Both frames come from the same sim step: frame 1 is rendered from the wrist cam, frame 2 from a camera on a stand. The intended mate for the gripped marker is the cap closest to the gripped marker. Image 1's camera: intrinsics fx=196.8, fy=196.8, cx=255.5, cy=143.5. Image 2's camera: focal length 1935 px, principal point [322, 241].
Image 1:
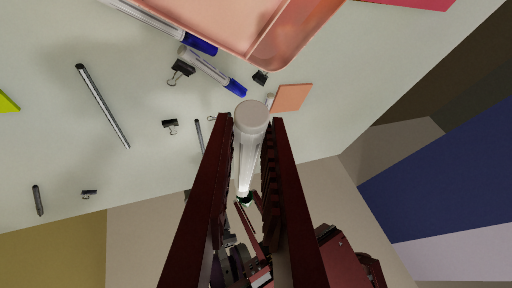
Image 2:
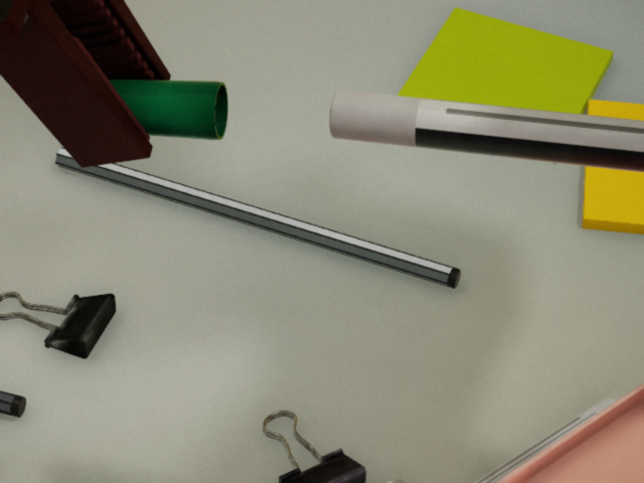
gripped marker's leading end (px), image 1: [241, 190]
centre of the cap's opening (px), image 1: [245, 196]
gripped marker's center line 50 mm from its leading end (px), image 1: [244, 173]
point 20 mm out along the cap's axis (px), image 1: [244, 192]
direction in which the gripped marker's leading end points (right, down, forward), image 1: [-0.10, 0.44, 0.89]
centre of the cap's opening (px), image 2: [221, 111]
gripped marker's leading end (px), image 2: [334, 113]
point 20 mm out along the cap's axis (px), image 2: [292, 114]
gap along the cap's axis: 31 mm
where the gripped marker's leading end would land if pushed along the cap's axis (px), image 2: [223, 109]
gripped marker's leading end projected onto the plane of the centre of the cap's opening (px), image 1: [243, 195]
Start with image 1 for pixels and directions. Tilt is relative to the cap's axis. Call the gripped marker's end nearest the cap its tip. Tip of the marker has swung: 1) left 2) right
1
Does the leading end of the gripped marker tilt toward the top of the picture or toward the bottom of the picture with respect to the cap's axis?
down
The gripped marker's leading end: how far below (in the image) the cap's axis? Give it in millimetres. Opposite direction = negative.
0
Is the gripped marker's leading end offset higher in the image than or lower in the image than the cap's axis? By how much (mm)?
0 mm
